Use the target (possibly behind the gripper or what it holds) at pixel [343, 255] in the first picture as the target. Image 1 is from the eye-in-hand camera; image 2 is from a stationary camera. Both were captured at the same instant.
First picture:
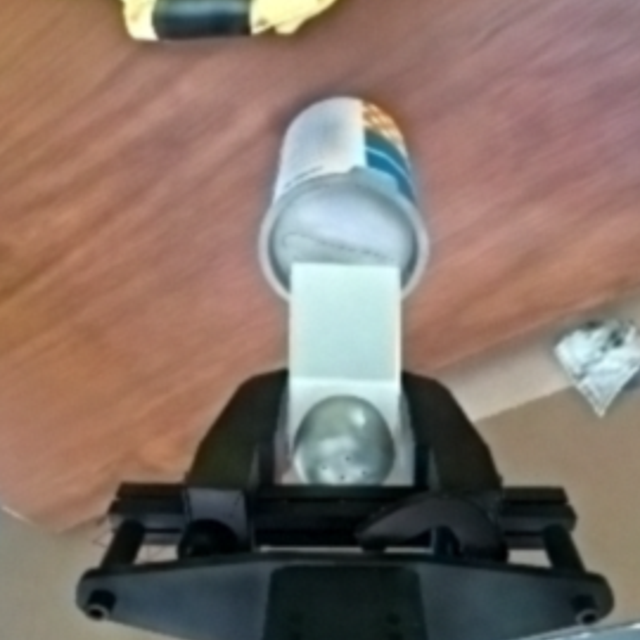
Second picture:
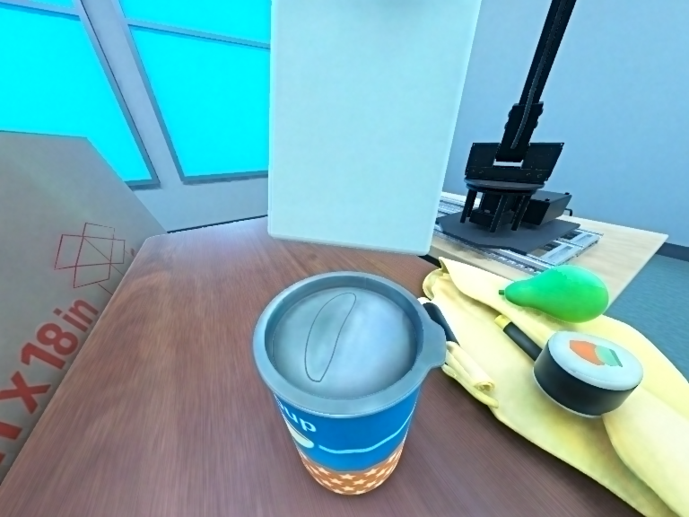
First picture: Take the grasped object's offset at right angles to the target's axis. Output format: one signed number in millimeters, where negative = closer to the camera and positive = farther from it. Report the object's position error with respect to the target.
-3

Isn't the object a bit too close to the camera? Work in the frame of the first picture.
Yes

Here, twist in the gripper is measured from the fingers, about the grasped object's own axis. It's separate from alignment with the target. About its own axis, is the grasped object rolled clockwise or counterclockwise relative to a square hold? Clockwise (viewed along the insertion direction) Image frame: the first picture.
clockwise

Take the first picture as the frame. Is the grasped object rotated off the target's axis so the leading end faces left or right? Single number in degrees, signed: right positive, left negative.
-0.4

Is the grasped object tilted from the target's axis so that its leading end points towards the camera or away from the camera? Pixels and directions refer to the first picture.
away

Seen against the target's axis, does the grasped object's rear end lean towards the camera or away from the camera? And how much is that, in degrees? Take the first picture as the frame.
6.7° towards
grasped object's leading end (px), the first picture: (343, 311)
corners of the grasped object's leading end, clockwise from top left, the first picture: (291, 260), (400, 265), (389, 356), (292, 352)
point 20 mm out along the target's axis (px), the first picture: (342, 286)
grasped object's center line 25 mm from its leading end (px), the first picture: (343, 355)
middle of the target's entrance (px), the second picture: (343, 317)
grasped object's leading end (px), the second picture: (350, 222)
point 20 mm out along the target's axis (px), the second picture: (342, 273)
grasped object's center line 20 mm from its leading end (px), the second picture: (359, 146)
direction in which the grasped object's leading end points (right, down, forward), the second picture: [-0.09, 0.86, 0.49]
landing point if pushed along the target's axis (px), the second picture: (351, 317)
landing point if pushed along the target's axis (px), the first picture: (344, 248)
